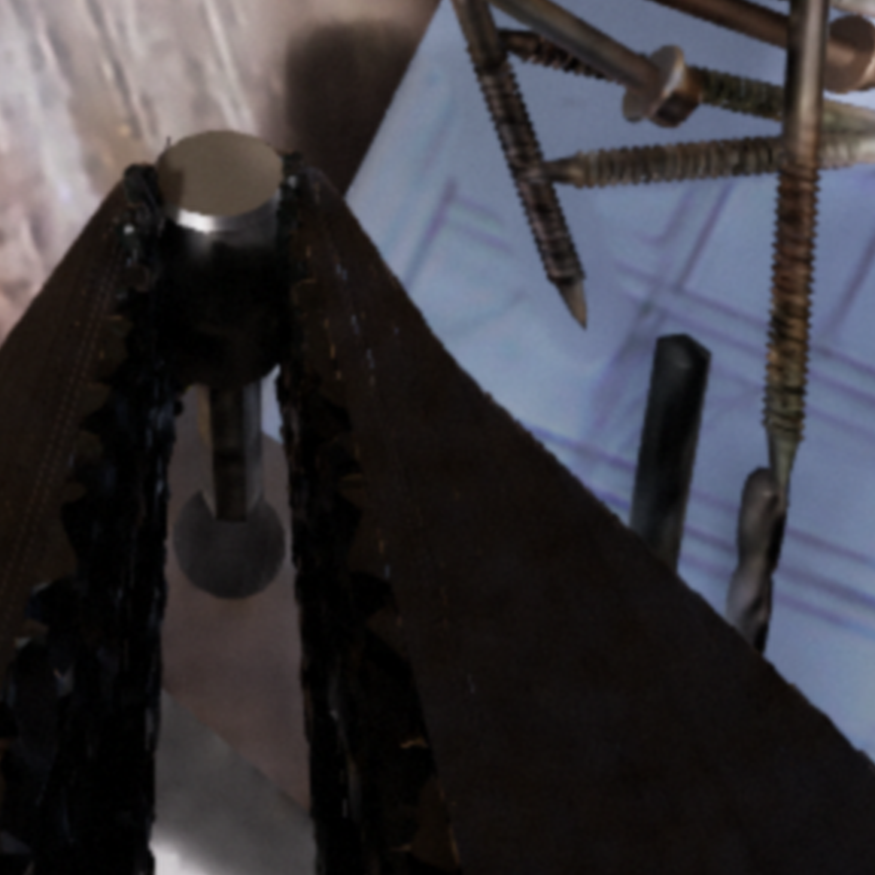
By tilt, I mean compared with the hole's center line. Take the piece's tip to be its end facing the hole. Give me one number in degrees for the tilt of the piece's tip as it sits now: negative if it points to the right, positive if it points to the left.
-7°

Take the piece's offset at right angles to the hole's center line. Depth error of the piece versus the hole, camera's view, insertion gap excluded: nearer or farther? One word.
nearer

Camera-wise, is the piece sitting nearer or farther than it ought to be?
nearer

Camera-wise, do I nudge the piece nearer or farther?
farther
